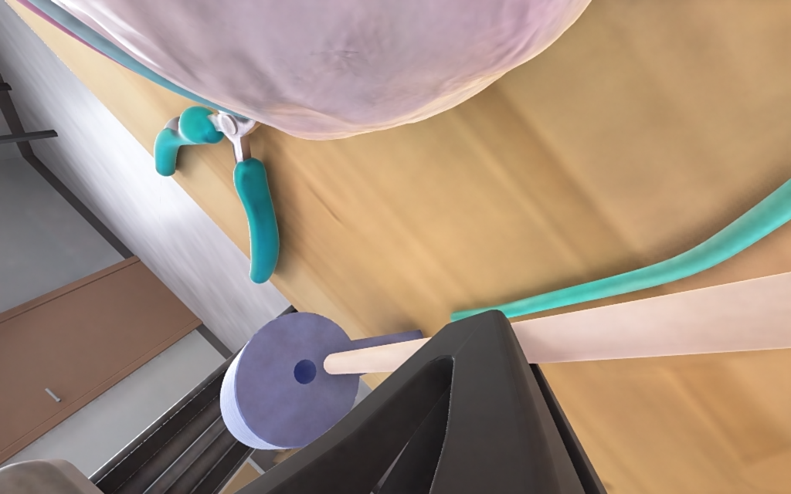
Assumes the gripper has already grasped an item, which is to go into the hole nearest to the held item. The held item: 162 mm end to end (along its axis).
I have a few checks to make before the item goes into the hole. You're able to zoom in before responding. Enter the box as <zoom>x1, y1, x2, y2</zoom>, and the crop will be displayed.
<zoom>290, 300, 390, 400</zoom>
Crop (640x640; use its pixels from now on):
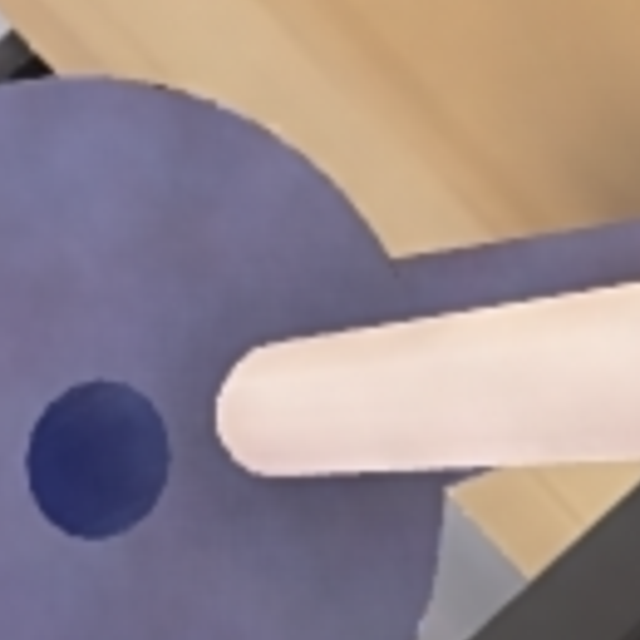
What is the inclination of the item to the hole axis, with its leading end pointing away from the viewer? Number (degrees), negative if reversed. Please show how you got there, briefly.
Leading end at (253, 411)
30 mm back along its center line: (498, 379)
If it were straight, that would be at (478, 288)
The difference has a component of 17.6 px toward the viewer
At about 16.52 px/mm, that's 17.6 / 16.52 = 1.1 mm
Its tail end leans asin(1.1 / 30) = 2° that way, so its leading end points away from the viewer
=> 2
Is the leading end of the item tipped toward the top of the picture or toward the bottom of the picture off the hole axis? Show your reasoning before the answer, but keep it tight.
Leading end at (253, 411)
30 mm back along its center line: (498, 379)
If it were straight, that would be at (478, 288)
The difference has a component of 89.1 px toward the bottom of the picture
At about 19.66 px/mm, that's 89.1 / 19.66 = 4.5 mm
Its tail end leans asin(4.5 / 30) = 9° that way, so its leading end points toward the top of the picture
=> up
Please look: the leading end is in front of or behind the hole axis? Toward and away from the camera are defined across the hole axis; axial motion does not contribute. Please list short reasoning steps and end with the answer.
Leading end at (253, 411), hole at (99, 458)
Gap along the axis ≈ 9.8 mm
Pushed straight in, it lands at (195, 442)
Its miss has a component of 95.3 px away from the viewer
Scale that way ≈ 15.15 px/mm
Offset = 95.3 / 15.15 = 6.3 mm
=> behind
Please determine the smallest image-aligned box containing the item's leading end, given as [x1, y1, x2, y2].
[206, 357, 298, 465]
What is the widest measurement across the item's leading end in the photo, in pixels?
108
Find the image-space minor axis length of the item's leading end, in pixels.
89
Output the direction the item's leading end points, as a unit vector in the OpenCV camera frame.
[-0.60, 0.36, 0.71]
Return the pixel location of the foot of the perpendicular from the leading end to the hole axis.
(153, 426)
